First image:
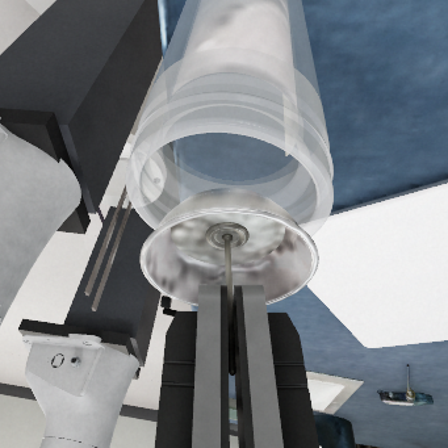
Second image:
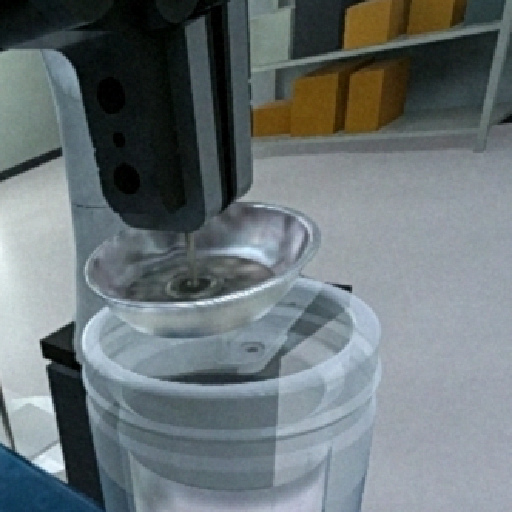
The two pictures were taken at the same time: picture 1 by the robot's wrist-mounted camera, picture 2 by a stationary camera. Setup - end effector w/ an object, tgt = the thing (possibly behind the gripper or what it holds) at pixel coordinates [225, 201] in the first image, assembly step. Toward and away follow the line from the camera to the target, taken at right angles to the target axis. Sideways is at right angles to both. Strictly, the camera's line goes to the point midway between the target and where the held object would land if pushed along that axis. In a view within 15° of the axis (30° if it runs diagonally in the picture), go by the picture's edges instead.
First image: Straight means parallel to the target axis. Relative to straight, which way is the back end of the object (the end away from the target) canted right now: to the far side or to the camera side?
Camera side
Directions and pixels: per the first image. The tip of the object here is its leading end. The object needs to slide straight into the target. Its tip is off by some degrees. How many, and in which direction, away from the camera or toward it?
2 degrees, away from the camera.
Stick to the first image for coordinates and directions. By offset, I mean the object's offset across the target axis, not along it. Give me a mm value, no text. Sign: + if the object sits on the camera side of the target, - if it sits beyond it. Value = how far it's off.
-3.5
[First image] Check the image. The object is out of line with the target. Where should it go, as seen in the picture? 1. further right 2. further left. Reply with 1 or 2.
2
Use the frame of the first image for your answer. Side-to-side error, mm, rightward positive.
1.2 mm
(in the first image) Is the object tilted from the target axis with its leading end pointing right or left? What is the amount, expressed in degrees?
7° left
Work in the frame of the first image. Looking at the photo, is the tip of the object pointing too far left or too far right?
It's pointing too far left.
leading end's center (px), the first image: (226, 222)
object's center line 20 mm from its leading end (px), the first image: (229, 285)
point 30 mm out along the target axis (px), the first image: (213, 297)
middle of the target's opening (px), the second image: (212, 322)
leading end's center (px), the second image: (195, 303)
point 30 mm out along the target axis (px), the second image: (211, 199)
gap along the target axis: 0.48 cm
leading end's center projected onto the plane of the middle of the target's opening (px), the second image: (196, 321)
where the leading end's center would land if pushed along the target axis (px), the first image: (228, 209)
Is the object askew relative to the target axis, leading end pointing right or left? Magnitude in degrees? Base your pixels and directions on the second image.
3° right
